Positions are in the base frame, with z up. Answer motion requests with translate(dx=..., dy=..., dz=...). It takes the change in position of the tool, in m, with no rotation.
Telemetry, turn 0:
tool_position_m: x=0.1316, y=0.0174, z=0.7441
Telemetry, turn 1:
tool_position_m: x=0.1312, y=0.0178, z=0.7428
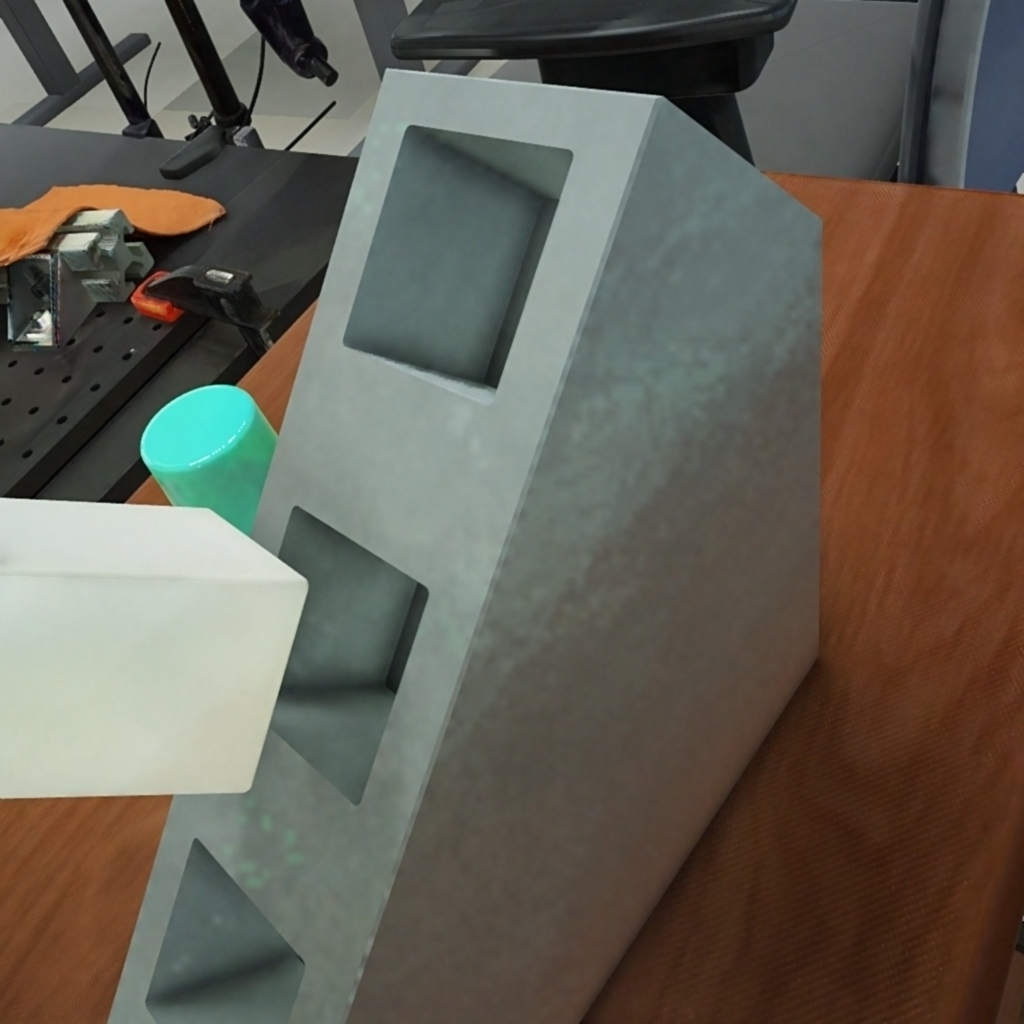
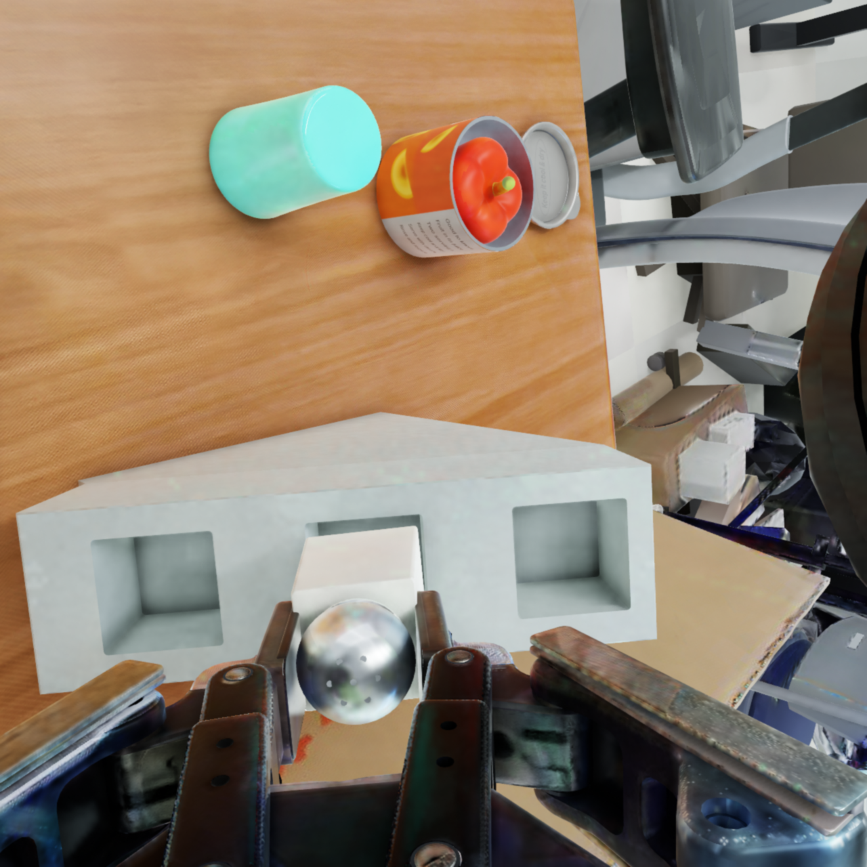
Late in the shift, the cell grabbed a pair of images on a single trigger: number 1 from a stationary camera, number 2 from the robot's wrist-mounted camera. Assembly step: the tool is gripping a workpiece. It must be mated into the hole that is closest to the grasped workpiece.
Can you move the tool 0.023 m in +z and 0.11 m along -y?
translate(dx=0.0000, dy=-0.1100, dz=0.0230)
